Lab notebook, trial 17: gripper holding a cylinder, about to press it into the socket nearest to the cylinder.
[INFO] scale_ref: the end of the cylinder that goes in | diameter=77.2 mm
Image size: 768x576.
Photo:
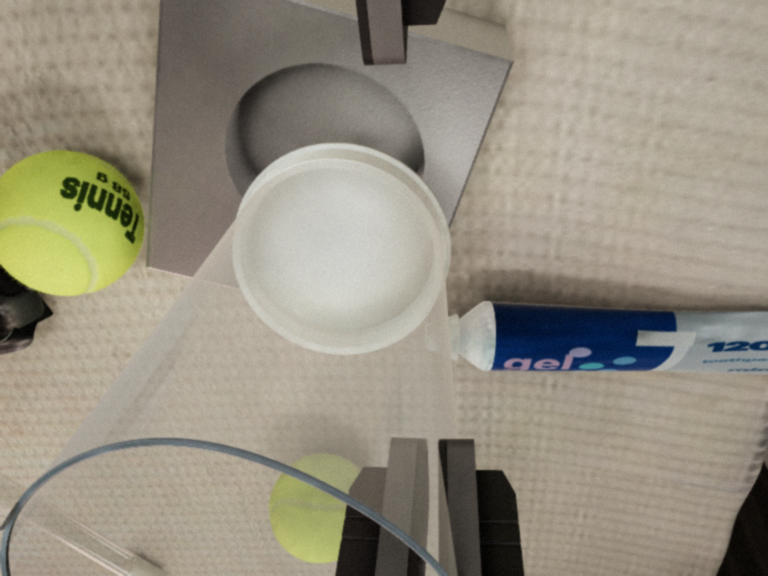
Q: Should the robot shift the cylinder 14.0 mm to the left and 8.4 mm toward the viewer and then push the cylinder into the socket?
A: Not yet. Tilt the cylinder's tail end 4° to the right and 11° away from the viewer, pivoting on its leading end. Then make that move, and push it straight in.
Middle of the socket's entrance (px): (324, 162)
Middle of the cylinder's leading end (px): (342, 248)
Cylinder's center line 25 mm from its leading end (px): (331, 277)
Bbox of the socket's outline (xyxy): [225, 63, 424, 244]
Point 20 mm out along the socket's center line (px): (317, 187)
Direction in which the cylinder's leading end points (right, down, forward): [0.08, -0.44, 0.89]
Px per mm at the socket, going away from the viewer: 2.2
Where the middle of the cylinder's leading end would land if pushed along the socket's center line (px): (354, 188)
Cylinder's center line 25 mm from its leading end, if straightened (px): (333, 291)
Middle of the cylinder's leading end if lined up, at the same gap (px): (308, 219)
